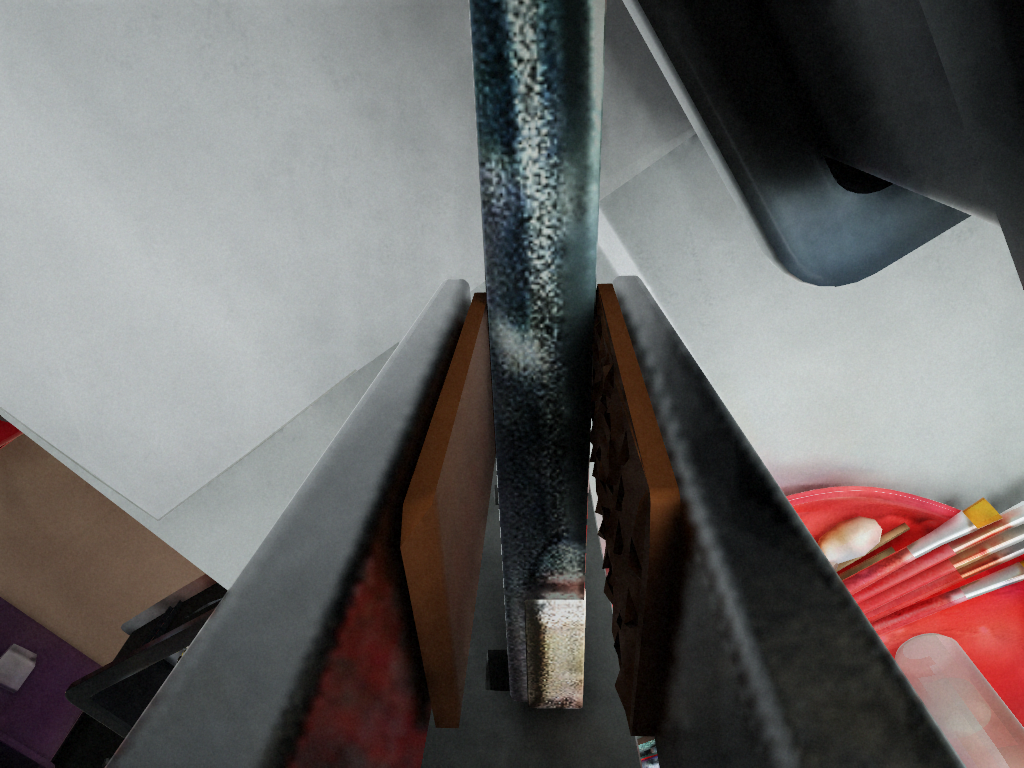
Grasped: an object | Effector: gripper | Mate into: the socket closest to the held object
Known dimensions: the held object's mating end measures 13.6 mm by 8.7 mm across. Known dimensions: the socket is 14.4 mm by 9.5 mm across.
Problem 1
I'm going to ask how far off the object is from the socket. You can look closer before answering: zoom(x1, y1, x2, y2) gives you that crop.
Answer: zoom(400, 488, 680, 768)
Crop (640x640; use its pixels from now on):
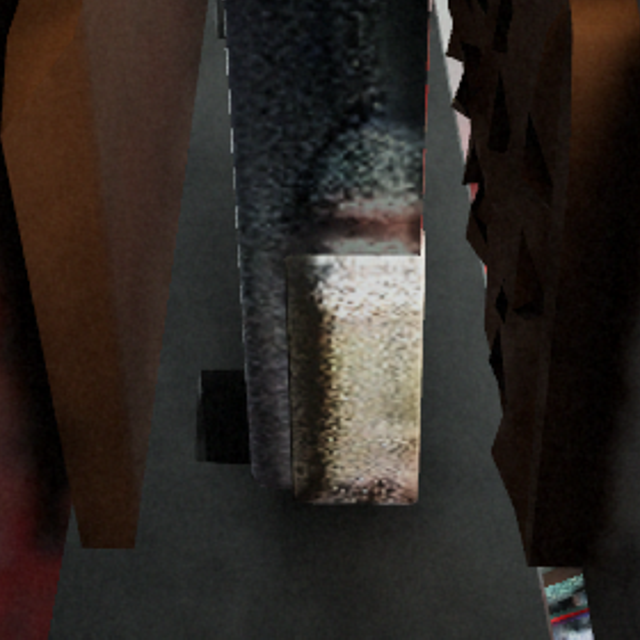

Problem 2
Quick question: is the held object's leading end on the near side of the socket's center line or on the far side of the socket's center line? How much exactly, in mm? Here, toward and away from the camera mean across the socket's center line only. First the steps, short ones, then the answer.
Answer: Leading end at (336, 462), socket at (278, 414)
Gap along the axis ≈ 0.6 mm
Pushed straight in, it lands at (336, 467)
Its miss has a component of 54.0 px to the near side
Scale that way ≈ 10.43 px/mm
Offset = 54.0 / 10.43 = 5.2 mm
So: near side, 5.2 mm

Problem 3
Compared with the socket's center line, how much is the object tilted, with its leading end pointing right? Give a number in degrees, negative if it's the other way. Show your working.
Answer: Leading end at (336, 462)
30 mm back along its center line: (333, 199)
If it were straight, that would be at (334, 200)
The difference has a component of 0.3 px left
At about 13.45 px/mm, that's 0.3 / 13.45 = 0.0 mm
Its rear end leans asin(0.0 / 30) = 0° that way
So: 0

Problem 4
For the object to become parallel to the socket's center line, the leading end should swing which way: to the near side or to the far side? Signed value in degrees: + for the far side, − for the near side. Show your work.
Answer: If it were straight, the object would be seen about 35° from end-on
It's seen about 36° from end-on
Its rear end leans 36 - 35 = 1° to the far side, so its leading end points to the near side
So: 1

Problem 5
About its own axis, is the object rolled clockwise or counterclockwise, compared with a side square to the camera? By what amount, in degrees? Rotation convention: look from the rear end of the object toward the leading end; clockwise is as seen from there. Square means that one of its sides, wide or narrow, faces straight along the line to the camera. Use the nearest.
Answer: 0°

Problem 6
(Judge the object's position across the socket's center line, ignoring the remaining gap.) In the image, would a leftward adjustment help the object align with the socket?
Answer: Yes

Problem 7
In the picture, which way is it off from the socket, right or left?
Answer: right
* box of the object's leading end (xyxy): [258, 418, 417, 509]
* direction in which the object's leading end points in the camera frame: [0.03, 0.89, 0.46]
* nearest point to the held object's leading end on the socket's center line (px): (278, 409)
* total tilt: 0°
